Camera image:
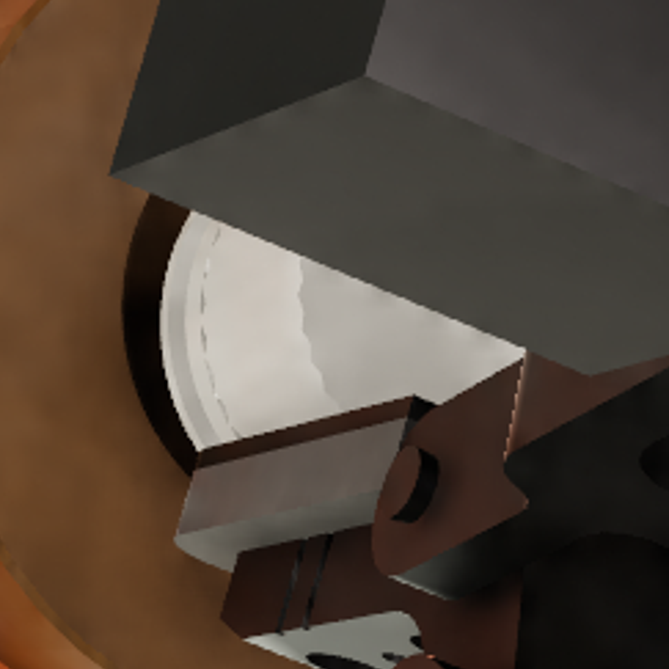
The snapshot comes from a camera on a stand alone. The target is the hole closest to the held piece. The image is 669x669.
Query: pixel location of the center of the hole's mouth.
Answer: (336, 309)
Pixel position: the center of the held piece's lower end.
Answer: (355, 333)
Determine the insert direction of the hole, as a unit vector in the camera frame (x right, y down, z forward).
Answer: [-0.37, 0.05, 0.93]
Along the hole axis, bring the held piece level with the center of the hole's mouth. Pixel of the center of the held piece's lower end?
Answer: (343, 334)
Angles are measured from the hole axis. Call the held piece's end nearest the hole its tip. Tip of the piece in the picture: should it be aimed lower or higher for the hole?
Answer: higher
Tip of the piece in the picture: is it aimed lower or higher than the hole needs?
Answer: lower
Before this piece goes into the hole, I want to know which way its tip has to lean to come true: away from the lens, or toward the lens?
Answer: Away from the lens
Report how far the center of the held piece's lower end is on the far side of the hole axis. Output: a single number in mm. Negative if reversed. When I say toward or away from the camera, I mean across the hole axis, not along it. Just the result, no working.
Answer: 0.3
